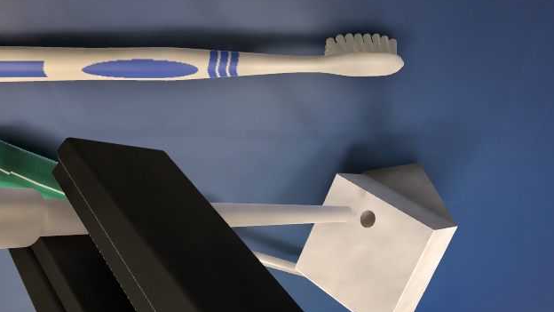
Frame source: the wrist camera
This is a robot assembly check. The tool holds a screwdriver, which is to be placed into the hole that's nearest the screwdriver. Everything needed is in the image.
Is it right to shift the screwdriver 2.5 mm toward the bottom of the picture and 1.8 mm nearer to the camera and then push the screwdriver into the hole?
No. Swing the screwdriver's back end 6.4 degrees further from the camera, pivoting on its leading end. Then make that move, and guide it straight in.
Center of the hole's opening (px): (367, 219)
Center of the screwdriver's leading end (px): (355, 213)
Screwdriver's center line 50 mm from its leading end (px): (295, 213)
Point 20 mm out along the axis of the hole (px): (343, 221)
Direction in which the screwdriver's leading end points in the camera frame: [0.50, 0.10, 0.86]
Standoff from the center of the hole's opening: 6.8 mm
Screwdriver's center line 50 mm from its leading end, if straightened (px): (281, 219)
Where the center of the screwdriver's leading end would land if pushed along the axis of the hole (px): (362, 213)
